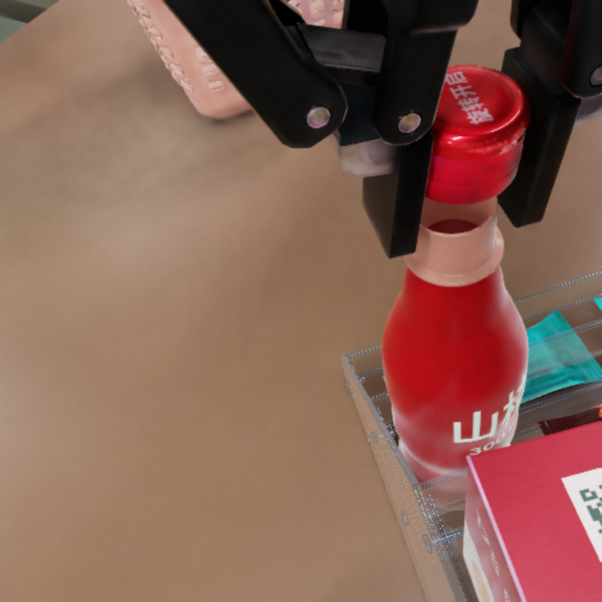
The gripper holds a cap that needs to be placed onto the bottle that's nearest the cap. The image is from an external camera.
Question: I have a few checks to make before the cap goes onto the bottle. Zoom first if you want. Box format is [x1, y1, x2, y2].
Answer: [320, 10, 580, 270]
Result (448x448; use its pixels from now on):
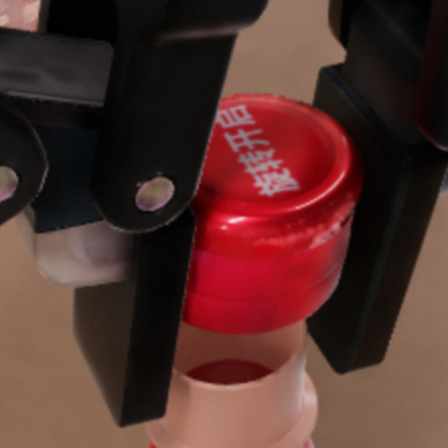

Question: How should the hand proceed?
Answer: Tilt the cap's top 6° left, pivoting on its bottom. Shift the cap 1 mm left and 4 mm away from the camera. Then push it straight on.

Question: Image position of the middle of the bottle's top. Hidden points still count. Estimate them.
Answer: (228, 331)

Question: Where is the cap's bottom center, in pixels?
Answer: (236, 263)

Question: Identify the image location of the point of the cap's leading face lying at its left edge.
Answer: (135, 259)

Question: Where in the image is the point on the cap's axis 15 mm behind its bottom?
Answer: (249, 177)

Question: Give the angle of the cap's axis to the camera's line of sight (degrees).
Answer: 47°

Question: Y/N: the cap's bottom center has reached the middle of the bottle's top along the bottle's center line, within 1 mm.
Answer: No

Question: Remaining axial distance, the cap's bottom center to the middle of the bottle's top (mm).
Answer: 18 mm

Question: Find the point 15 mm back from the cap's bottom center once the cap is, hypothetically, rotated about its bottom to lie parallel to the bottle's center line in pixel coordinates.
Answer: (237, 176)

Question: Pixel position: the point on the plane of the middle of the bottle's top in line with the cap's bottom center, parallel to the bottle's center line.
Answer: (235, 350)
